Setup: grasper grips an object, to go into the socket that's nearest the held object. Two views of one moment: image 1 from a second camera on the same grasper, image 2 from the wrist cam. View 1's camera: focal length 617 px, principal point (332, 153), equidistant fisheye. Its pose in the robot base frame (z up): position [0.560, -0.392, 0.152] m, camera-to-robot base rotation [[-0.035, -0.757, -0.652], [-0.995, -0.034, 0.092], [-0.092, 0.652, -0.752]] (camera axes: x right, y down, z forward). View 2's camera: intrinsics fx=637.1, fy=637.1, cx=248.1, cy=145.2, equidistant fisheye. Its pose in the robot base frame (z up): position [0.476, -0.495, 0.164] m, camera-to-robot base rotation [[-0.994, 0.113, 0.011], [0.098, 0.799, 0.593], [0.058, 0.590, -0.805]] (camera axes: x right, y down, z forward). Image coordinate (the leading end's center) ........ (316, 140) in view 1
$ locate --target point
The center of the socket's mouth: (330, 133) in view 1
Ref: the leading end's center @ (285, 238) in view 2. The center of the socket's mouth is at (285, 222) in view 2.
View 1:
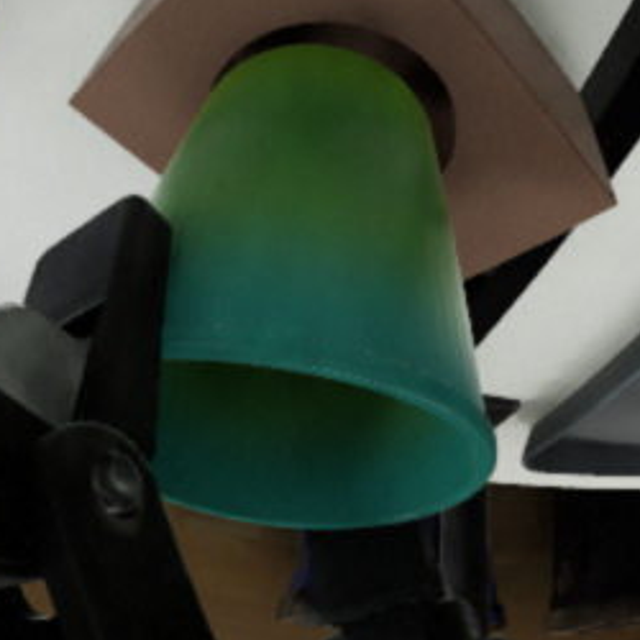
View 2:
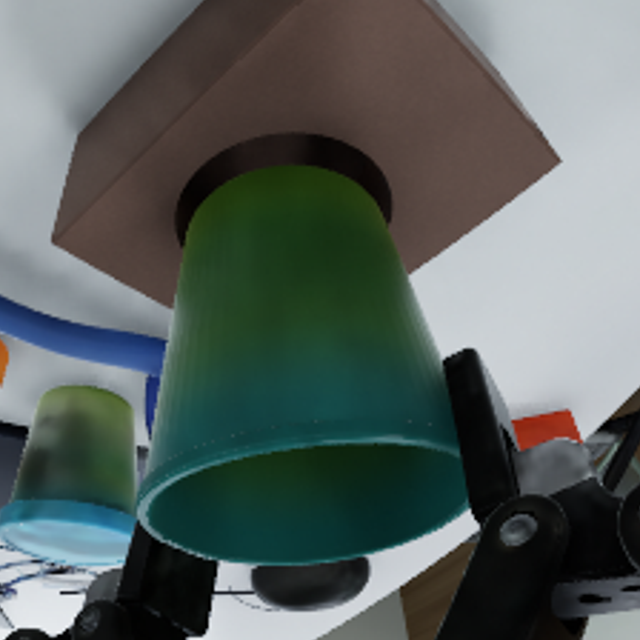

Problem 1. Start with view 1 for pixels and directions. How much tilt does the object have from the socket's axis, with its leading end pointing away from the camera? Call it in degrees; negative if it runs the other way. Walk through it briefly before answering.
If it were straight, the object would be seen about 40° from end-on
It's seen about 39° from end-on
Its back end leans 40 - 39 = 1° towards the camera, so its leading end points away from the camera
Final answer: 1
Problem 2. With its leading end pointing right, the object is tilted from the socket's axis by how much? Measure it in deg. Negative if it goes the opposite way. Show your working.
Leading end at (316, 140)
50 mm back along its center line: (286, 323)
If it were straight, that would be at (283, 327)
The difference has a component of 2.2 px right
At about 5.89 px/mm, that's 2.2 / 5.89 = 0.4 mm
Its back end leans asin(0.4 / 50) = 0° that way
Final answer: 0
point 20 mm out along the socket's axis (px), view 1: (320, 194)
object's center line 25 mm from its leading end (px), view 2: (293, 311)
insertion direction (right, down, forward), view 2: [-0.06, -0.59, 0.81]
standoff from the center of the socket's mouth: 3.2 mm
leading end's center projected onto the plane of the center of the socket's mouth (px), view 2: (284, 230)
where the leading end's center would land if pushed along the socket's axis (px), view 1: (317, 131)
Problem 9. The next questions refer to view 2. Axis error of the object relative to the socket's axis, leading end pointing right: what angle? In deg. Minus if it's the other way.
1
